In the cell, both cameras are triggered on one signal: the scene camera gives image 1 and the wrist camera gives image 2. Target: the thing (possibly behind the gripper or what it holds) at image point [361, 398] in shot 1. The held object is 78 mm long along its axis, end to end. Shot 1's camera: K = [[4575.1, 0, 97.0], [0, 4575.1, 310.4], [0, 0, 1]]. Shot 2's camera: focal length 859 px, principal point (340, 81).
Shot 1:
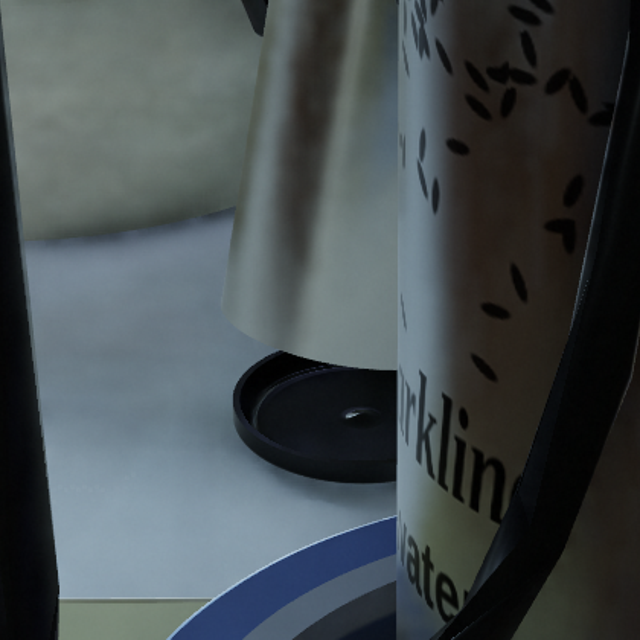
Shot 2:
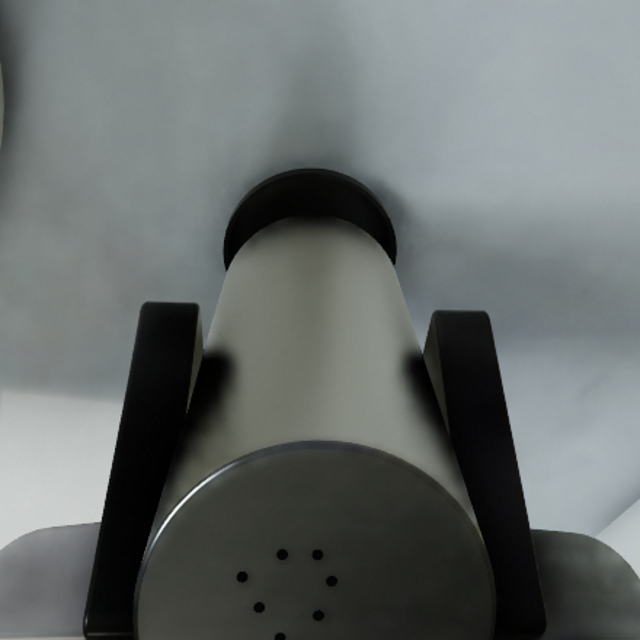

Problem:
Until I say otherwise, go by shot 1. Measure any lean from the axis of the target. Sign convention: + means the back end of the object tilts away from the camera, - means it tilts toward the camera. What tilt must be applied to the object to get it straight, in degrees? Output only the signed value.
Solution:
-8
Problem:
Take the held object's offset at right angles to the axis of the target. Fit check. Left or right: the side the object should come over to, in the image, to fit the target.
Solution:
Right
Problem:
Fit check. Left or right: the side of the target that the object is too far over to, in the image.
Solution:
Left
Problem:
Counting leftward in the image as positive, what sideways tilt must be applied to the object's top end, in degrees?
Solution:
9°
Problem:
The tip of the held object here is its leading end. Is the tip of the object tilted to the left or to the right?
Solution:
The tip is tilted to the left.
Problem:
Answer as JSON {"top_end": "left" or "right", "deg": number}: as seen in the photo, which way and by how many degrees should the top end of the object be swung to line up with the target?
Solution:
{"top_end": "left", "deg": 9}
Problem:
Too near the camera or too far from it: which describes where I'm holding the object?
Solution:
Too near the camera.
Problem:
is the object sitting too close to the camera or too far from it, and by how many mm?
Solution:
too close to the camera, 2 mm
